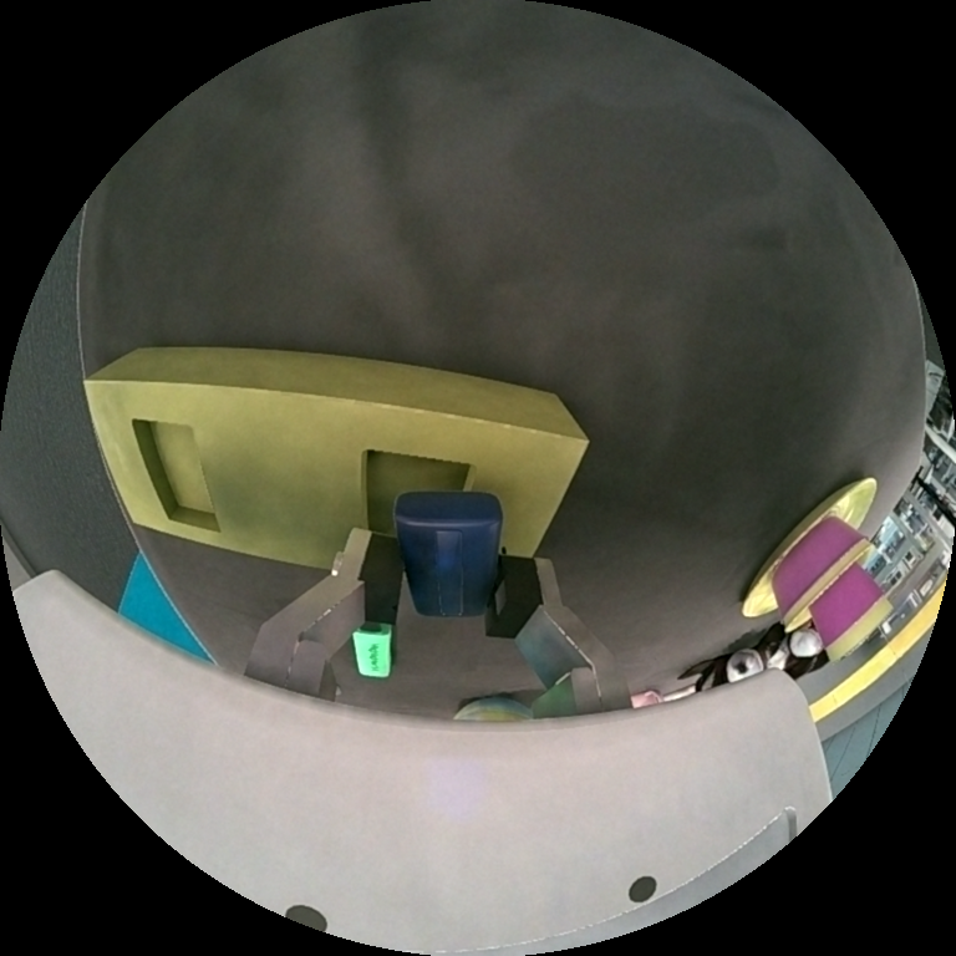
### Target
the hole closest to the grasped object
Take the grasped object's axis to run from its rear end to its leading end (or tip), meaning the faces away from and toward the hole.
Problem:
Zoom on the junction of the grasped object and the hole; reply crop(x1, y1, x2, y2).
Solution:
crop(350, 330, 710, 690)
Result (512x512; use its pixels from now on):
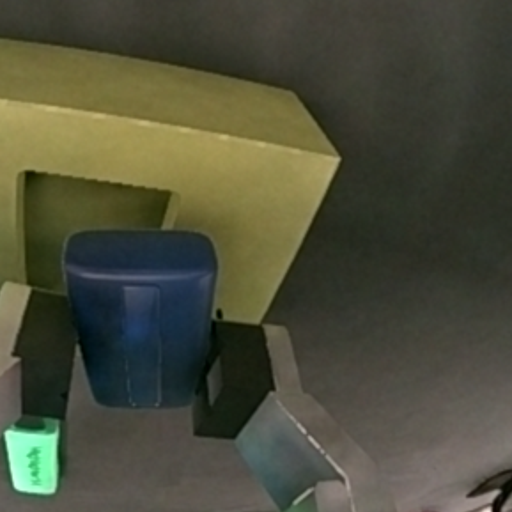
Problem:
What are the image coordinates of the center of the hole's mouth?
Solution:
(86, 269)
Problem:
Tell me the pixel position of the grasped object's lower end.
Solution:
(141, 304)
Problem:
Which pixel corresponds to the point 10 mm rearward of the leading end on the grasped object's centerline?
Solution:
(139, 343)
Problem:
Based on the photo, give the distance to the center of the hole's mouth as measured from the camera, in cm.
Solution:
9.3 cm
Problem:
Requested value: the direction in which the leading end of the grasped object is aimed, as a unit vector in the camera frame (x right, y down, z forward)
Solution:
[-0.03, -0.54, 0.84]
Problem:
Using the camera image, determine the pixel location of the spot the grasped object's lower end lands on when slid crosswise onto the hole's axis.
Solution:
(84, 290)
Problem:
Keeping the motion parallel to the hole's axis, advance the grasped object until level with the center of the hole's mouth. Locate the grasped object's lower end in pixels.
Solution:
(141, 284)
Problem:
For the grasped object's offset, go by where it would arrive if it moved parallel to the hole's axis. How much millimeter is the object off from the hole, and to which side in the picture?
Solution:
11 mm to the right
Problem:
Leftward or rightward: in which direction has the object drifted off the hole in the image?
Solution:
Rightward
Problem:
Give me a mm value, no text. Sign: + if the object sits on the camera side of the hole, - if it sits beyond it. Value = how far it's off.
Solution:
-4
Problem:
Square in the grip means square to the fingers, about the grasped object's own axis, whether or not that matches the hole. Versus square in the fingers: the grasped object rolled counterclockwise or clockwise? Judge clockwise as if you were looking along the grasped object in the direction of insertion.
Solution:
Counterclockwise
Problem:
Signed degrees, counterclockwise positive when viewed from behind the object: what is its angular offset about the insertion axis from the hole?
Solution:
+12
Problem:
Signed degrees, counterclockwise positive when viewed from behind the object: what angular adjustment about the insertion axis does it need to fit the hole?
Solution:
-12
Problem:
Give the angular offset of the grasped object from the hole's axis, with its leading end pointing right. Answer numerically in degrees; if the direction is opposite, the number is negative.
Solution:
4
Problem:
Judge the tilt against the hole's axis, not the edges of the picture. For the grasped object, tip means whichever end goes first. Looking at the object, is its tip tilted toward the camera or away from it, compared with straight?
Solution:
away
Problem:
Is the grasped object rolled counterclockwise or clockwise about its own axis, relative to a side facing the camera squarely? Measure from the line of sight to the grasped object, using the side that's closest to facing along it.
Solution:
Counterclockwise
